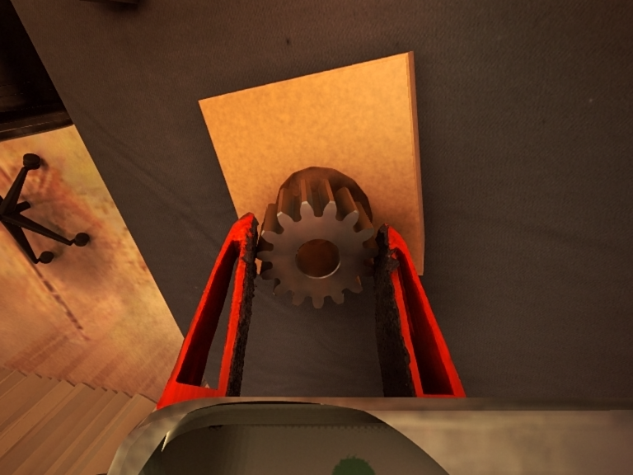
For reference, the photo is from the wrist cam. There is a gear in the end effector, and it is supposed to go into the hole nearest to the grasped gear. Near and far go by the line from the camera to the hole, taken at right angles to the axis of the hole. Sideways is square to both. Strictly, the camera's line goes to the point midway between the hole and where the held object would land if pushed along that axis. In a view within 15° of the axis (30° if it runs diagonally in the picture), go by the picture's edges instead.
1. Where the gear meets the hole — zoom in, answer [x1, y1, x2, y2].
[250, 100, 430, 280]
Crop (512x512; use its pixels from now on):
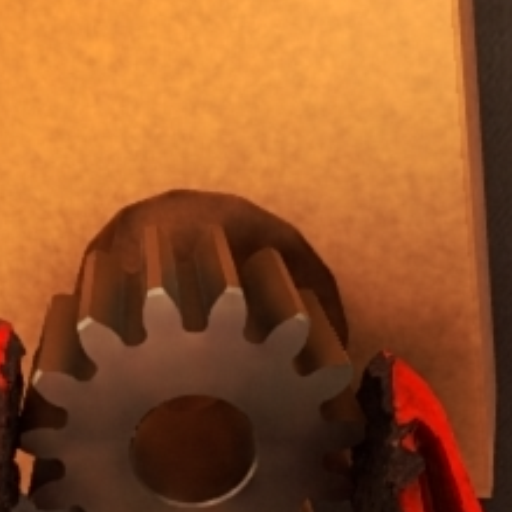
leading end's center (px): (183, 364)
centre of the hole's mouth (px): (205, 327)
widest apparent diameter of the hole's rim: 284 px
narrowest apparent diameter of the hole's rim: 244 px
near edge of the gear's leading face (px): (254, 236)
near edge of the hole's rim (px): (278, 214)
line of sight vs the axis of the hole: 31°
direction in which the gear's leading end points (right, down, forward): [-0.06, -0.44, 0.89]
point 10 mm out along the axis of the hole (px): (186, 357)
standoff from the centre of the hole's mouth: 12.2 mm
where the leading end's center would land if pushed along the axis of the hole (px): (207, 327)
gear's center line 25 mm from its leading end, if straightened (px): (122, 459)
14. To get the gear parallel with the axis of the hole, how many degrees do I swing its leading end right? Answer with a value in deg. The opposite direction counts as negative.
16
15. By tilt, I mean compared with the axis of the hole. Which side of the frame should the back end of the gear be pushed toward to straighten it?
Left
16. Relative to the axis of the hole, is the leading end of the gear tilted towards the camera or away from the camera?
away
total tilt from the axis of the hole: 21°
